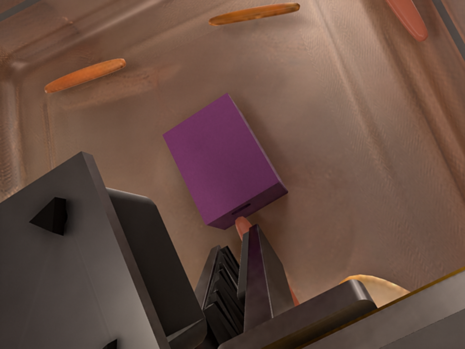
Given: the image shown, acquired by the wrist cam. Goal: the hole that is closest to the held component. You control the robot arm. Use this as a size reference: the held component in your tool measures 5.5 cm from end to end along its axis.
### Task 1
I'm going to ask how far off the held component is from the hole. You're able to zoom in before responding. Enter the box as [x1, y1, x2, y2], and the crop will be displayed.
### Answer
[190, 160, 290, 260]
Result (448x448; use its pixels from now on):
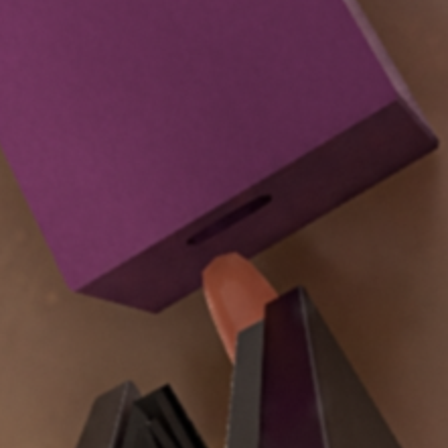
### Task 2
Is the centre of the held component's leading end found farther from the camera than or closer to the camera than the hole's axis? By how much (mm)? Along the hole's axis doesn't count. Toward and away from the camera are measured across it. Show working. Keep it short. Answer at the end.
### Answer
Leading end at (216, 256), hole at (229, 220)
Gap along the axis ≈ 1.6 mm
Pushed straight in, it lands at (208, 241)
Its miss has a component of 9.0 px farther from the camera
Scale that way ≈ 2.82 px/mm
Offset = 9.0 / 2.82 = 3.2 mm
Answer: 3.2 mm farther
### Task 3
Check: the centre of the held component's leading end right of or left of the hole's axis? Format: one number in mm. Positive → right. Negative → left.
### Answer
-2.5
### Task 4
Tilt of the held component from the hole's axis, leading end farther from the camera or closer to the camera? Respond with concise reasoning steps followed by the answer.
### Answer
Leading end at (216, 256)
10 mm back along its center line: (273, 353)
If it were straight, that would be at (267, 355)
The difference has a component of 3.3 px farther from the camera
At about 2.0 px/mm, that's 3.3 / 2.0 = 1.6 mm
Its tail end leans asin(1.6 / 10) = 9° that way, so its leading end points closer to the camera
Answer: closer
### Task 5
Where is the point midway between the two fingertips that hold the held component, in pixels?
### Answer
(254, 440)
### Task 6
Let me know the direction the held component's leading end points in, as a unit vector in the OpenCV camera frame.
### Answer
[-0.50, -0.84, 0.19]
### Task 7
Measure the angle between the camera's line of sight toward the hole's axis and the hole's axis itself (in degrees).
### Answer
75
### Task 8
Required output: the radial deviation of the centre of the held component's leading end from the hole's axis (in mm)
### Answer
4.1
